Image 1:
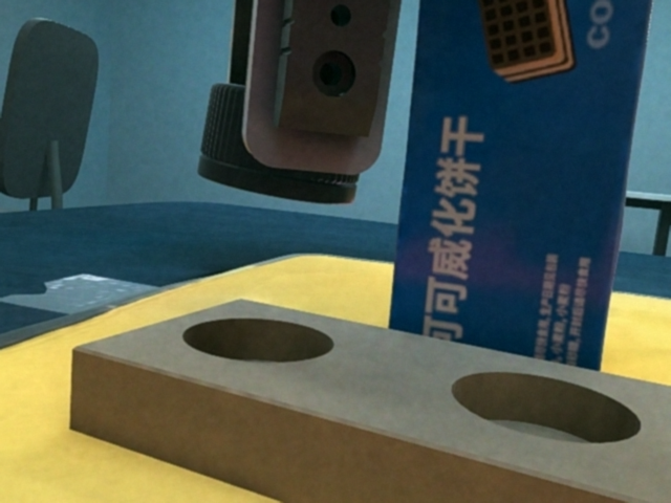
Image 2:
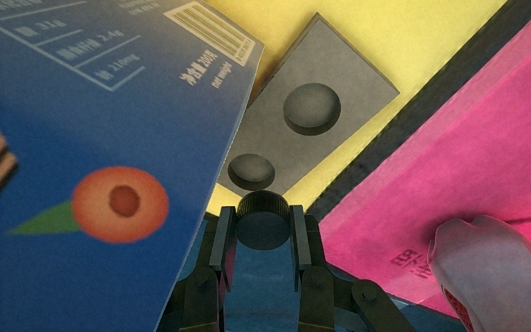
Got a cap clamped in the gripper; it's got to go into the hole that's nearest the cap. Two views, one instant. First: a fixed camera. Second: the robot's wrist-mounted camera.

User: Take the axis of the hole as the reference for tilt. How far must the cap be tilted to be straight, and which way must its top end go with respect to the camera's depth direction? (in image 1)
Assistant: 3 degrees, top end away from the camera

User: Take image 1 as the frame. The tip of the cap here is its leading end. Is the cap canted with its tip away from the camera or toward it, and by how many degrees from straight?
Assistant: Tip away from the camera, 3°

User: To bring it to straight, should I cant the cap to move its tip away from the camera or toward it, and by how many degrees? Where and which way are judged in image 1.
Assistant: Tip toward the camera, 3°

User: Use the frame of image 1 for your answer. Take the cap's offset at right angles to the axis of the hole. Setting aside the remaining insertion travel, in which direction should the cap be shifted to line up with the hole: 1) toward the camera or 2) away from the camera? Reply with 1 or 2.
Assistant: 2

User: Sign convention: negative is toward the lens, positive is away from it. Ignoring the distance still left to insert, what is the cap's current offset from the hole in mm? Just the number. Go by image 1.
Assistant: -11.3

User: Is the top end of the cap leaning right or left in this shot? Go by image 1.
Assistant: Right.

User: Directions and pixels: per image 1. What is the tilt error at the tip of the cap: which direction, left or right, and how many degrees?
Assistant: Left, 6°

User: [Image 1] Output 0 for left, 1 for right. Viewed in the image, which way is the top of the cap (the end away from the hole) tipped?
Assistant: 1

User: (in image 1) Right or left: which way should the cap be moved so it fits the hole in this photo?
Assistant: left

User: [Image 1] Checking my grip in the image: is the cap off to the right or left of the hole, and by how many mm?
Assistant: Right, 1.1 mm
